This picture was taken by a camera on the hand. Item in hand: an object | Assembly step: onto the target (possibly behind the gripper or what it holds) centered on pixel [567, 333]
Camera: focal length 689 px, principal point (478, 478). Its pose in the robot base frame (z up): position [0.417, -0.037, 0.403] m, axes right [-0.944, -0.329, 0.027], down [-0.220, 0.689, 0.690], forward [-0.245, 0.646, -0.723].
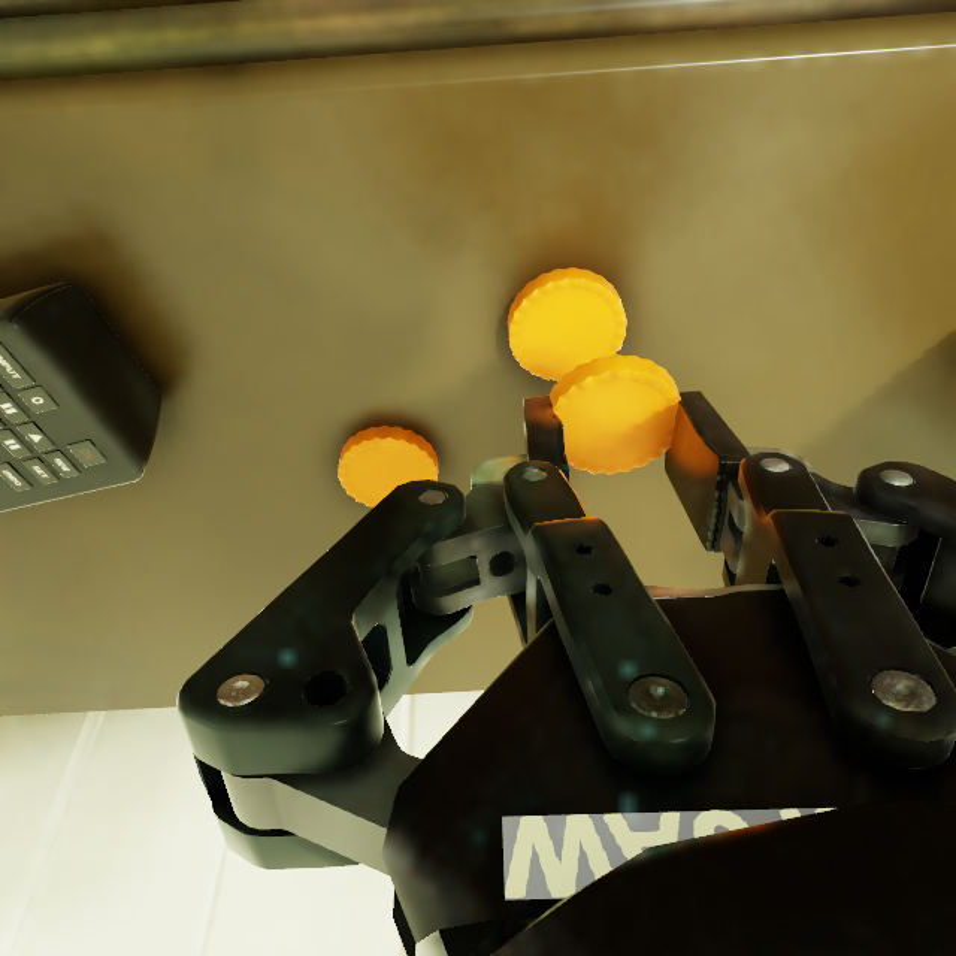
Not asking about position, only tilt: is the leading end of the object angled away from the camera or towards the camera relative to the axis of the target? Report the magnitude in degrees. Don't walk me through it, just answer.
1° towards
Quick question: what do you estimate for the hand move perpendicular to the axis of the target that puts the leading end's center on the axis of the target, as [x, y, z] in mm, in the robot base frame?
[7.0, 0.7, 0.0]
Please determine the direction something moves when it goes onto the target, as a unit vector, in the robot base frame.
[0.00, 0.00, -1.00]
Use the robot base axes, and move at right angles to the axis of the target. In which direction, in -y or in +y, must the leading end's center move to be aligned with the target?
+y
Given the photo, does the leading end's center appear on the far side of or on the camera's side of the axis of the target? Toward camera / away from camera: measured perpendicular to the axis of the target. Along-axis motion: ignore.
Far side
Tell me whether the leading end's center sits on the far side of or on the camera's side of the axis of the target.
Far side
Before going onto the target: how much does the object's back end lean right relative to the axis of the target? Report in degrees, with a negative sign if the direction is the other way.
-2
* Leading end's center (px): (610, 408)
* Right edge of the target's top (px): (626, 317)
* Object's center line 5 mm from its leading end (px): (613, 422)
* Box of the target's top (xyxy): [510, 279, 627, 381]
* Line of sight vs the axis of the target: 33°
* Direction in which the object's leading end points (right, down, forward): [0.00, -0.71, 0.70]
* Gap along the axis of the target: 31 mm
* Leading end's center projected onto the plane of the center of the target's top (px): (591, 338)
